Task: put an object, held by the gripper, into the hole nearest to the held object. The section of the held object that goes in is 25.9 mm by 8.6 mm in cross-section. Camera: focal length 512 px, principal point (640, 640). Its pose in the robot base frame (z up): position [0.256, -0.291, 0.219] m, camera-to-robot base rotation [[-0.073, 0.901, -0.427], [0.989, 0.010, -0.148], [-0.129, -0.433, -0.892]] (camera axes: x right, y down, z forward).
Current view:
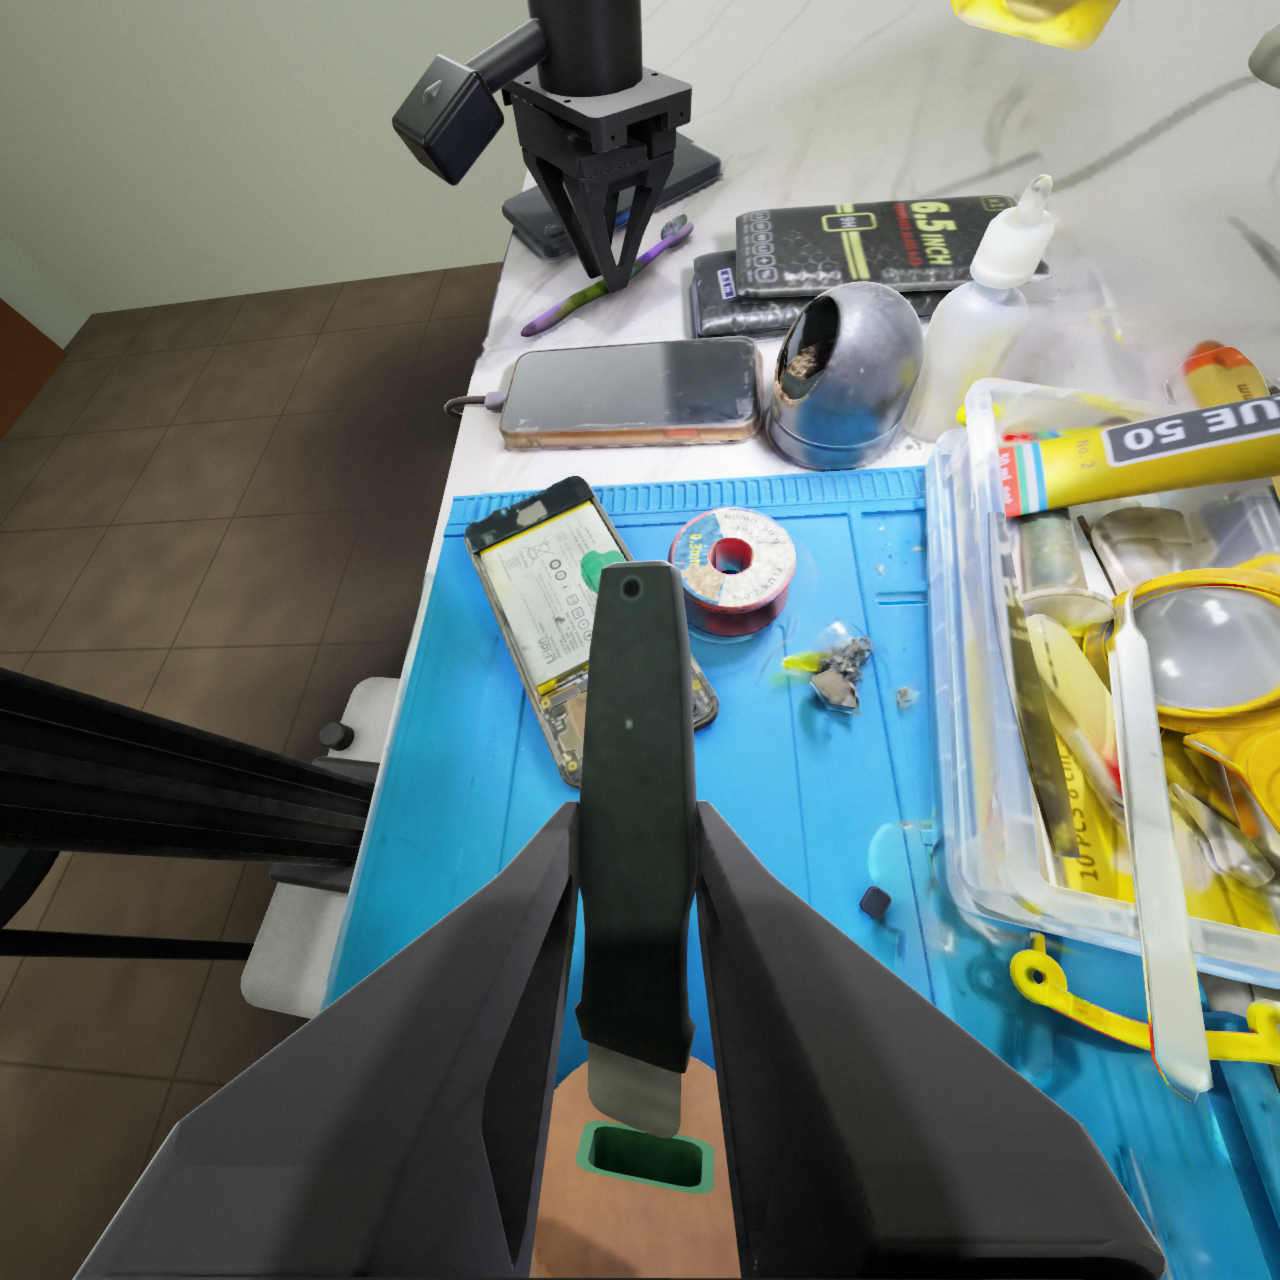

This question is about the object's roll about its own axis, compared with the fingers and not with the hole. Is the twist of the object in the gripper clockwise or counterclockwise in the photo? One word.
clockwise

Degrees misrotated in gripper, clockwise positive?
+22°

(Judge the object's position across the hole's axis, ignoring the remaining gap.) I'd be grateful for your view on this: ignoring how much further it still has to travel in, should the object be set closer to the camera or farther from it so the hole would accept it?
farther

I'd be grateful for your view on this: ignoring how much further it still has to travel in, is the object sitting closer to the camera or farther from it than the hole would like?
closer

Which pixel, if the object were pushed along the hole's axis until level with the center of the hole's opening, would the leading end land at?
(631, 1209)

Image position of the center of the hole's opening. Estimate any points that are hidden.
(645, 1155)

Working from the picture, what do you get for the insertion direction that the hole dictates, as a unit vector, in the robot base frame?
[0.83, -0.02, -0.55]

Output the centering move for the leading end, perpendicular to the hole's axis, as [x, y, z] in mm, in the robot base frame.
[-6.0, 1.7, -9.1]

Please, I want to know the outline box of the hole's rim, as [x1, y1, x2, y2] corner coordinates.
[585, 1123, 702, 1190]

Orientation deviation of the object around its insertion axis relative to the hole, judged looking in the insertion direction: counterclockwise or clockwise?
clockwise

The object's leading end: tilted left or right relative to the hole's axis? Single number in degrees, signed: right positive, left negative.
-1

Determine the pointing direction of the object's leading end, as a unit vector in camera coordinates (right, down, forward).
[-0.02, 1.00, 0.00]

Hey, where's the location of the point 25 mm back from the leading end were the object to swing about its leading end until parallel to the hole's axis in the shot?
(632, 1022)

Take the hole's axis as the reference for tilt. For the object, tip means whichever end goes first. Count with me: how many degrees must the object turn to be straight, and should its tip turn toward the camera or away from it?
8 degrees, away from the camera.

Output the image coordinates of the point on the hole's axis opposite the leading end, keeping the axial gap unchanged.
(646, 1077)

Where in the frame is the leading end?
(631, 1126)

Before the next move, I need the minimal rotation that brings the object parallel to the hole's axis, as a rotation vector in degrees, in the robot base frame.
[0, 8, -1]

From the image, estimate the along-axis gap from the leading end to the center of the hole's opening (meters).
0.0213
